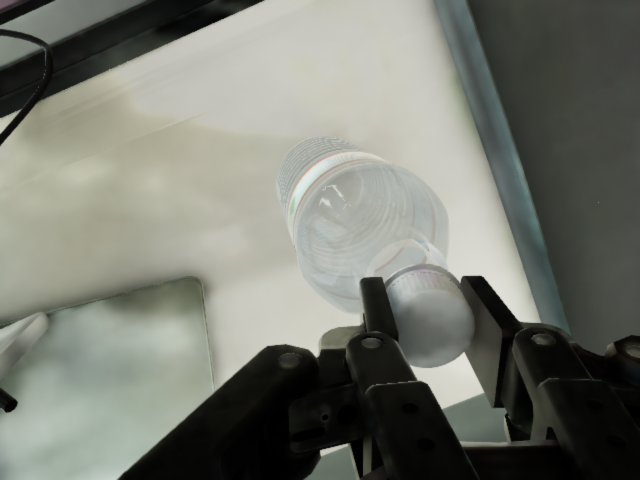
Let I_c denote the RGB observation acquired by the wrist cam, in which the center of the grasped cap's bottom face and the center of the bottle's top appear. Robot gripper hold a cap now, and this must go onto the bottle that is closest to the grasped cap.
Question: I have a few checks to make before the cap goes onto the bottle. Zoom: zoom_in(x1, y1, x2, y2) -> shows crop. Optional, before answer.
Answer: zoom_in(320, 230, 500, 410)
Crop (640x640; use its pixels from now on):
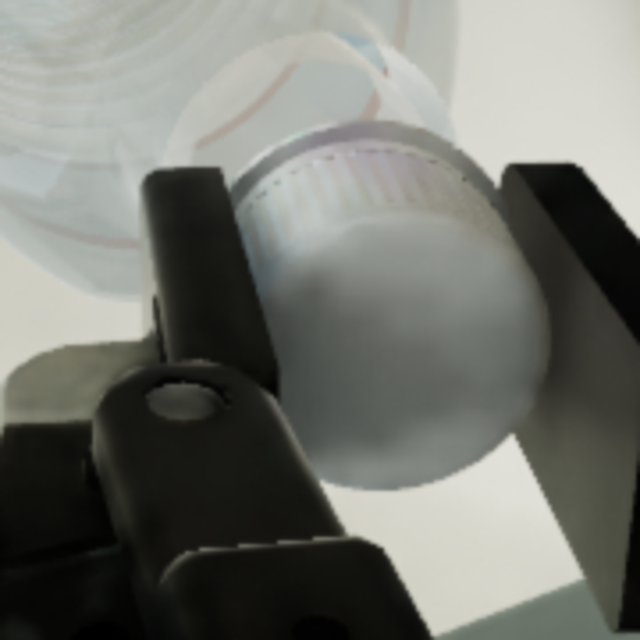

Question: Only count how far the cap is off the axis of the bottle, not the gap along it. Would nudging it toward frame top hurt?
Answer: No

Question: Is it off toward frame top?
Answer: No

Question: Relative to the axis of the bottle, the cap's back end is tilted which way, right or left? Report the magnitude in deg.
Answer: 7° left

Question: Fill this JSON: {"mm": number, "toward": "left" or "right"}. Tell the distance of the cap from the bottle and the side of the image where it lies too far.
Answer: {"mm": 3.1, "toward": "right"}

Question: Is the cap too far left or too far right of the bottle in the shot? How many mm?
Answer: Right, 3.1 mm

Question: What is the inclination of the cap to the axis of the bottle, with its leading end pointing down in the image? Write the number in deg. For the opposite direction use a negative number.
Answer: -4

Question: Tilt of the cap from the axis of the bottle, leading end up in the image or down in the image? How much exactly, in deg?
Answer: 4° up

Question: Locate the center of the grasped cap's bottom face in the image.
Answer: (354, 264)

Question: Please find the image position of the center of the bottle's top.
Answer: (310, 181)

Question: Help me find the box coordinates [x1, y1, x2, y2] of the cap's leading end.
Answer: [195, 117, 513, 403]

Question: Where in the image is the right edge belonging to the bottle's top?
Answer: (434, 176)

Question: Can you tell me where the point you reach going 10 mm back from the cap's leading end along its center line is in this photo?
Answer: (377, 319)

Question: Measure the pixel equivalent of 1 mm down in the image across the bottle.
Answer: 10.9

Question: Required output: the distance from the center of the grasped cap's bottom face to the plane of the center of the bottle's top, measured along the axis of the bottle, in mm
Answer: 3.6

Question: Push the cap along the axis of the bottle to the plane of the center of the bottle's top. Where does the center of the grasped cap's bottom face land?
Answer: (341, 248)
